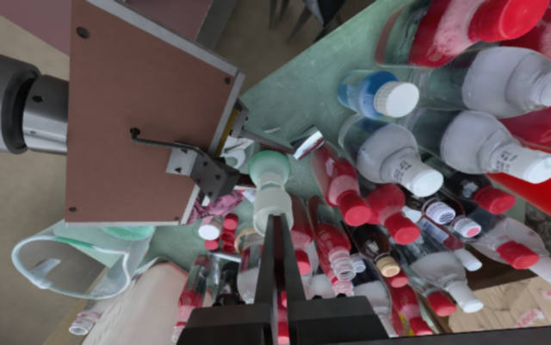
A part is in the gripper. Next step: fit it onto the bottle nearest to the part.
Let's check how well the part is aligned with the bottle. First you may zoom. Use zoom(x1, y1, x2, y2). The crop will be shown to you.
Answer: zoom(230, 140, 330, 240)
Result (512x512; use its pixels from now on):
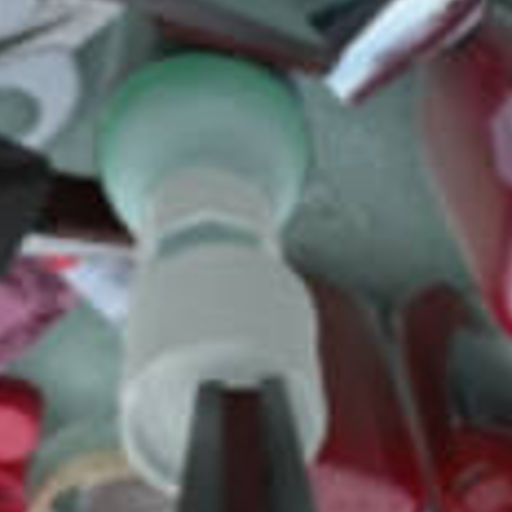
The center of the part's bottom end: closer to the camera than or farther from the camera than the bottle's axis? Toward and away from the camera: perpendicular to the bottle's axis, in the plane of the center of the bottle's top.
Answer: Farther
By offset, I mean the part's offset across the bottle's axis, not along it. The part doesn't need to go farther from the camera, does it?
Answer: No, it doesn't.
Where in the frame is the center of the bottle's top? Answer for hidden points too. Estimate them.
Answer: (209, 276)
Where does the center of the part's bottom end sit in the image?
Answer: (220, 320)
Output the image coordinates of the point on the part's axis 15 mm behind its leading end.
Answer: (221, 378)
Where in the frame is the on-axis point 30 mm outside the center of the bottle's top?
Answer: (215, 394)
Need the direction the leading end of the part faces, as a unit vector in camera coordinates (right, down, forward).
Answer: [-0.03, -0.43, 0.90]
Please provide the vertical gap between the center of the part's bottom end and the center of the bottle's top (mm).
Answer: 9.0 mm
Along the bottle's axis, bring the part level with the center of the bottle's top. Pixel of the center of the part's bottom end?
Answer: (218, 289)
